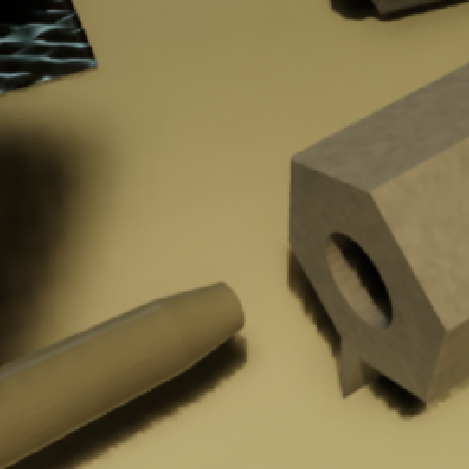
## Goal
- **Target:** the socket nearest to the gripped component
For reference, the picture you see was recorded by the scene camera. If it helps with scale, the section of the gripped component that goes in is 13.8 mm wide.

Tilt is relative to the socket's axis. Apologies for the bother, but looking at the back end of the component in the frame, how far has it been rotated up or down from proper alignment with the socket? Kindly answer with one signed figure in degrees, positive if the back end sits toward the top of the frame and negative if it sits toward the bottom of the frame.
+3°
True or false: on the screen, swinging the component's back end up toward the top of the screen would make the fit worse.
True
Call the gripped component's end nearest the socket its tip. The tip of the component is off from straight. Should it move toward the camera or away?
toward
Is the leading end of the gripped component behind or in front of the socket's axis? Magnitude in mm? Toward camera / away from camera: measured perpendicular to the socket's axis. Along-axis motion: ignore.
8.8 mm behind
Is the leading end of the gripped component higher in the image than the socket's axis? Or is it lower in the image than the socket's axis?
Higher
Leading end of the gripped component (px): [232, 304]
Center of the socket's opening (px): [358, 281]
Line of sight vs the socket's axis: 67 deg
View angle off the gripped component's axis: 71 deg
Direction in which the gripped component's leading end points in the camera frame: [0.85, -0.42, 0.34]
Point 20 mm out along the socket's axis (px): [254, 341]
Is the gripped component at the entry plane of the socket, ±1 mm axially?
No
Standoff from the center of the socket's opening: 17.7 mm
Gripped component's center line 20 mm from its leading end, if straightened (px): [126, 364]
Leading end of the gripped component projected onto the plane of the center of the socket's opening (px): [319, 255]
